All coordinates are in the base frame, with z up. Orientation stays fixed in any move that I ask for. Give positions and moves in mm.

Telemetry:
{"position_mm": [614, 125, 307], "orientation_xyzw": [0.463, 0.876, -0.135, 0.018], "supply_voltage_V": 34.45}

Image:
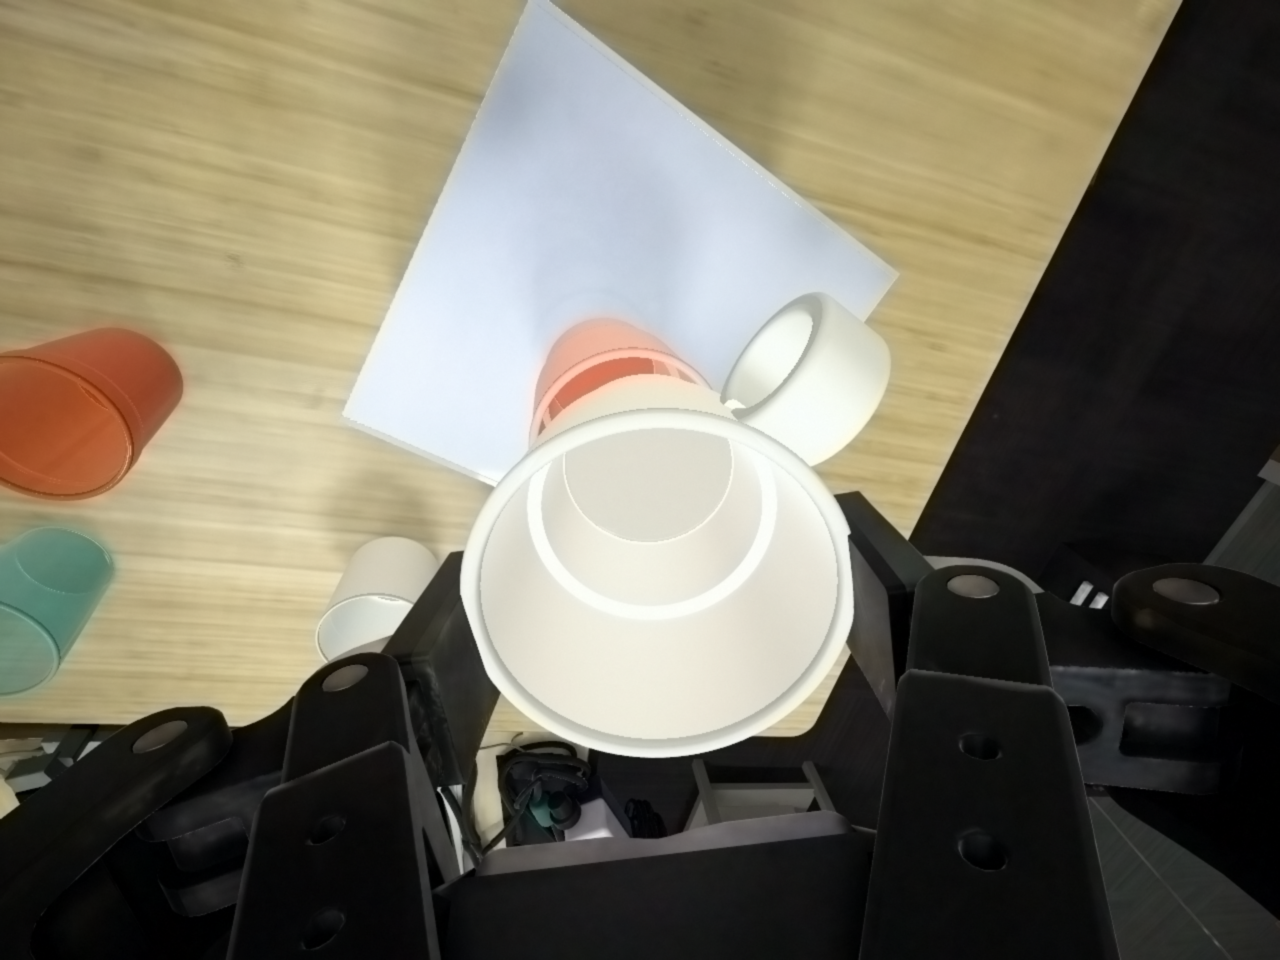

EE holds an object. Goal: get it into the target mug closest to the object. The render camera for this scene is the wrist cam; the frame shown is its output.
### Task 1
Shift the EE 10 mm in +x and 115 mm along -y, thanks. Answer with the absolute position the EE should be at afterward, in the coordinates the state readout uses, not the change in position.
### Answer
[624, 10, 307]
